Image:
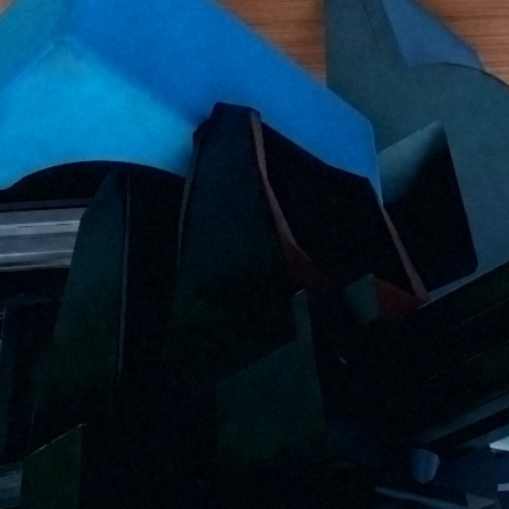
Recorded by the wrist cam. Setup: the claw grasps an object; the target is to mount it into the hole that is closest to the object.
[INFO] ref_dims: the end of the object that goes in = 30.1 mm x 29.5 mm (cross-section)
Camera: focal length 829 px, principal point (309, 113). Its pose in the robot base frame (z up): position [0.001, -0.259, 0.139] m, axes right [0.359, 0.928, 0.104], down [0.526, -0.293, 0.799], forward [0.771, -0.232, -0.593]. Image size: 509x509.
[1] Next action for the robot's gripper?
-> Tilt the object's tail end 8° toward the bottom of the picture and 9° to the near side, pivoting on its leading end. Twist it 5° clockwise, as seen from its tail end. Shift the object 6.0 mm toward the top of the picture. Then guide it straight in.

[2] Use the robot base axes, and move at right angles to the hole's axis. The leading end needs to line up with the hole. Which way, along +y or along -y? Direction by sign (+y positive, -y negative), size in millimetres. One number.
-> 4.0

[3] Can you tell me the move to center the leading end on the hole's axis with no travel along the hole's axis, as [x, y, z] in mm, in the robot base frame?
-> [-1.4, 4.0, -4.2]

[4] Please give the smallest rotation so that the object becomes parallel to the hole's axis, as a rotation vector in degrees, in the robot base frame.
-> [-4, 11, -1]
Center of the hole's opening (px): (389, 223)
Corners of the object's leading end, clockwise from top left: (259, 201), (376, 123), (395, 258), (257, 337)
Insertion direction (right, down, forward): [0.65, 0.39, 0.65]
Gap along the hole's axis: 15.8 mm
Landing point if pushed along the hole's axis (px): (375, 253)
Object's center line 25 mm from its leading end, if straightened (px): (211, 175)
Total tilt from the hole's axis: 12°
